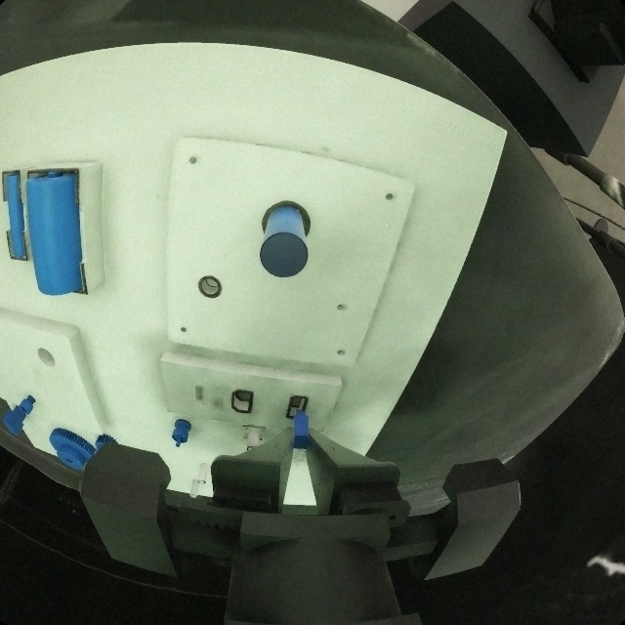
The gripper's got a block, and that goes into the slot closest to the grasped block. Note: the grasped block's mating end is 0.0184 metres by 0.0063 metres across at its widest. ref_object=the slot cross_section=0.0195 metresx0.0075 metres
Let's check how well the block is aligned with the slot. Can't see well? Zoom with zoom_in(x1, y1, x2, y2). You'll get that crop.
zoom_in(240, 370, 350, 480)
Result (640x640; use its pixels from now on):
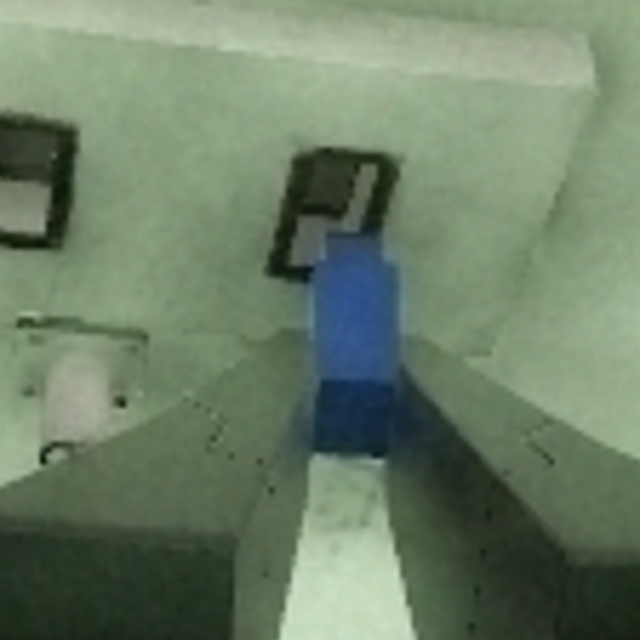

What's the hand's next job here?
Swing the block's back end 23° away from the viewer, pivoting on its leading end. Twist it 5° clockwise, as seen from its back end. Move the block 0.0011 m to the left and 0.0098 m toward the viewer. Then guide it straight in.

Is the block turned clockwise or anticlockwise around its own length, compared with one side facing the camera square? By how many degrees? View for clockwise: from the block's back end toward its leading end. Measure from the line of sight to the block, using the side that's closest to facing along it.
7° clockwise

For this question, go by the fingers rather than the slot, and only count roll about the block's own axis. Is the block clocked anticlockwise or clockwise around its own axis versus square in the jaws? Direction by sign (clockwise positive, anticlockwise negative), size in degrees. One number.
0

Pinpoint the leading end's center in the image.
(346, 301)

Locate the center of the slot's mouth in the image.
(331, 219)

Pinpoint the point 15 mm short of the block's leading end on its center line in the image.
(350, 364)

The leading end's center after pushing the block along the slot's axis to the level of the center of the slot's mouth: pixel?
(344, 271)

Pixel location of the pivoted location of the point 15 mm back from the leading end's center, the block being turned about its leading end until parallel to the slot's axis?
(352, 403)

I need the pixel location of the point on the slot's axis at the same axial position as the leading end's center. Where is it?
(333, 248)
